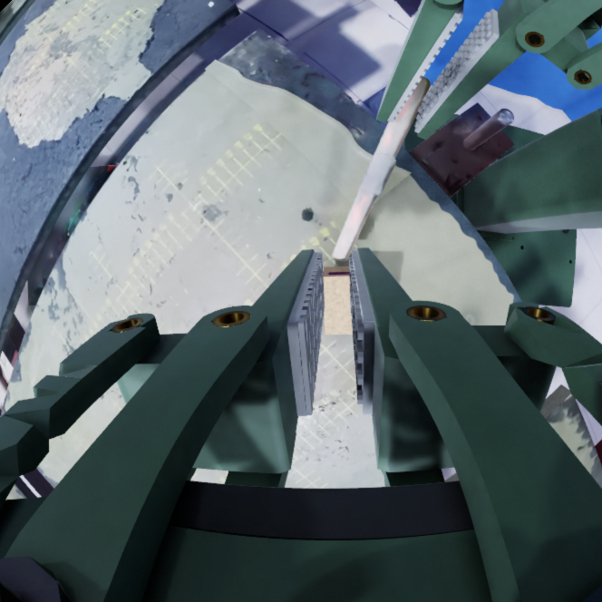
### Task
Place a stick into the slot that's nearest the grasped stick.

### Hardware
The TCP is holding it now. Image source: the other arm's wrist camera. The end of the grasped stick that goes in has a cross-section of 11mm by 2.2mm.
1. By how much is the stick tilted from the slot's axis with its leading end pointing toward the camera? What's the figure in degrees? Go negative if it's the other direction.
-26
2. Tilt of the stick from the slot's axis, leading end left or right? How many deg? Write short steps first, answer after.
Leading end at [338, 260]
50 mm back along its center line: [366, 197]
If it were straight, that would be at [335, 183]
The difference has a component of 28.4 px right
At about 1.71 px/mm, that's 28.4 / 1.71 = 16.6 mm
Its rear end leans asin(16.6 / 50) = 19° that way, so its leading end points left
Answer: Left, 19 degrees
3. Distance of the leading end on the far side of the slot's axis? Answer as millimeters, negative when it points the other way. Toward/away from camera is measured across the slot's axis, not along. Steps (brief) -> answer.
Leading end at [338, 260], slot at [339, 273]
Gap along the axis ≈ 9.2 mm
Pushed straight in, it lands at [338, 273]
Its miss has a component of 0.0 px toward the camera
Scale that way ≈ 0.46 px/mm
Offset = 0.0 / 0.46 = 0.0 mm
Answer: 0.0
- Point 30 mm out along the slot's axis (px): [337, 229]
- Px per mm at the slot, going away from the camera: 0.5
